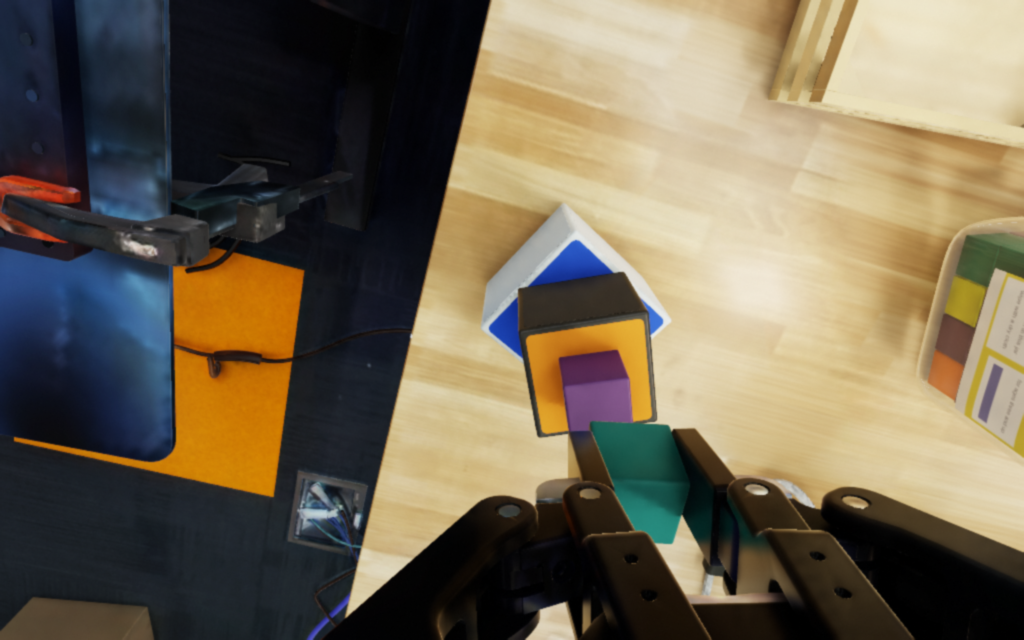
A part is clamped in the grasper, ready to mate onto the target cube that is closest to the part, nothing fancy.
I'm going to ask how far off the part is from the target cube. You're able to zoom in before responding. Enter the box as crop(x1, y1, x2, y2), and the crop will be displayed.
crop(500, 310, 740, 550)
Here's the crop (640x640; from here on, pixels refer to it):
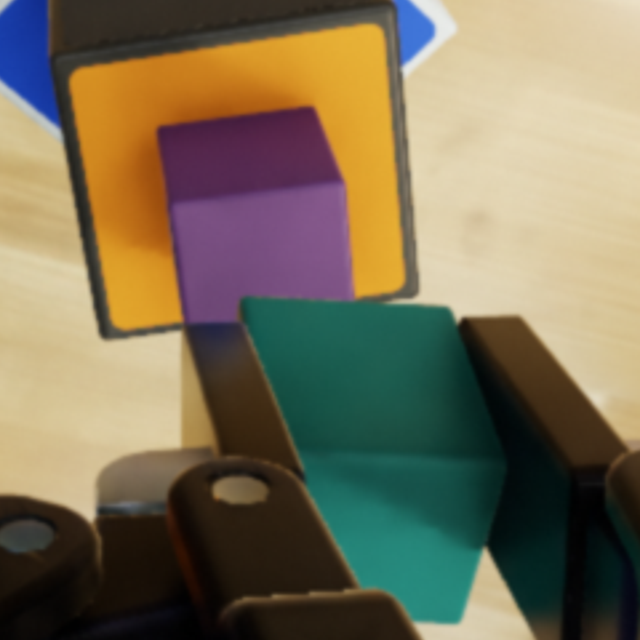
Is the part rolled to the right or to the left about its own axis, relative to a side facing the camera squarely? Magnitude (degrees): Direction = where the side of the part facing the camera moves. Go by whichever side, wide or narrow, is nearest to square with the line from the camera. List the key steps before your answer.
Across its leading end, its midline runs from (225, 372) to (432, 382)
Square to the camera, that would run from (226, 398) to (432, 356)
So it's rolled about 19° to the right
Answer: 19° right
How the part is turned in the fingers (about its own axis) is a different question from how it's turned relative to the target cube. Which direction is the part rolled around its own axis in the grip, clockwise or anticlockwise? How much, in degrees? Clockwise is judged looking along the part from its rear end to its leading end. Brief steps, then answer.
Across its leading end, its midline runs from (225, 372) to (432, 382)
Square in the fingers, that would run from (224, 379) to (433, 376)
So it's rolled about 5° clockwise
Answer: 5° clockwise
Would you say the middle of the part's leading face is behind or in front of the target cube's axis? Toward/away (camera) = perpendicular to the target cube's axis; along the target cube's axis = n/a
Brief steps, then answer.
Leading end at (328, 377), target cube at (264, 269)
Gap along the axis ≈ 33.5 mm
Pushed straight on, it lands at (285, 233)
Its miss has a component of 29.1 px toward the viewer
Scale that way ≈ 5.98 px/mm
Offset = 29.1 / 5.98 = 4.9 mm
Answer: in front
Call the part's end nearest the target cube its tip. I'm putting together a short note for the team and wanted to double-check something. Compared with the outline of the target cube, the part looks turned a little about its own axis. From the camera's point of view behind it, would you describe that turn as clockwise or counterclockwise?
Clockwise
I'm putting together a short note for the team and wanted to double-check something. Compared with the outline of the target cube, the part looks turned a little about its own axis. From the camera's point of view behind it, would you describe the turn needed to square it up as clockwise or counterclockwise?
Counterclockwise
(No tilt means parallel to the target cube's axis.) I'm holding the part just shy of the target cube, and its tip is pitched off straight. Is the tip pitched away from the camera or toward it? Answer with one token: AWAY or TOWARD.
TOWARD
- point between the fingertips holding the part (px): (350, 398)
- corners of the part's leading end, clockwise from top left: (238, 291), (452, 302), (412, 458), (212, 448)
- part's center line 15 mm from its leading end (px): (351, 471)
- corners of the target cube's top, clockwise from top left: (166, 204), (347, 180), (359, 331), (186, 352)
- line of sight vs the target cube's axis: 33°
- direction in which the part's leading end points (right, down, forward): [0.01, -0.49, 0.87]
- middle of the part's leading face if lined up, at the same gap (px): (304, 417)
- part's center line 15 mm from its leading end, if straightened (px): (353, 460)
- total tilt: 6°
